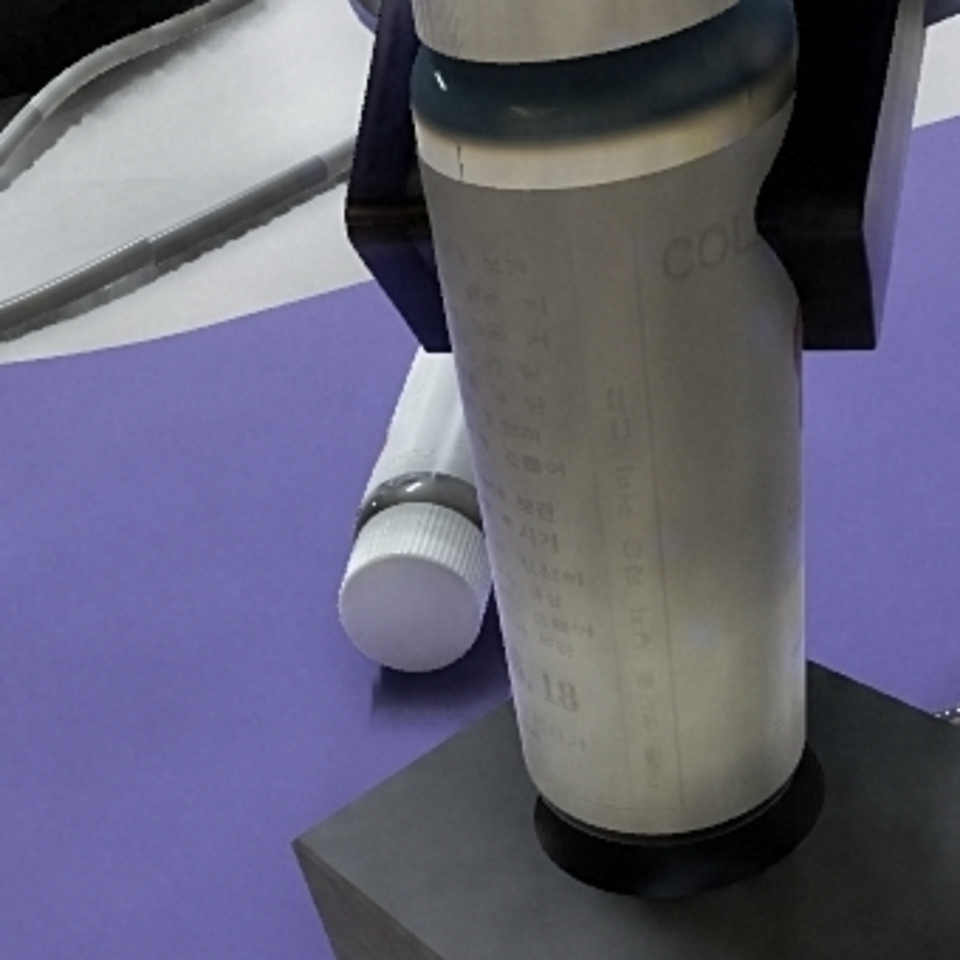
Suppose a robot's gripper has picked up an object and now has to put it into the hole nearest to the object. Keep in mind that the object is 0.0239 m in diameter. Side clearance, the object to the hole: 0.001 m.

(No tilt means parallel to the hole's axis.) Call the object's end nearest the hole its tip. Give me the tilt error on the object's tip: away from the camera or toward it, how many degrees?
Away from the camera, 5°
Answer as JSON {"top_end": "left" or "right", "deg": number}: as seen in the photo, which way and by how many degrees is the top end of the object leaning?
{"top_end": "right", "deg": 4}
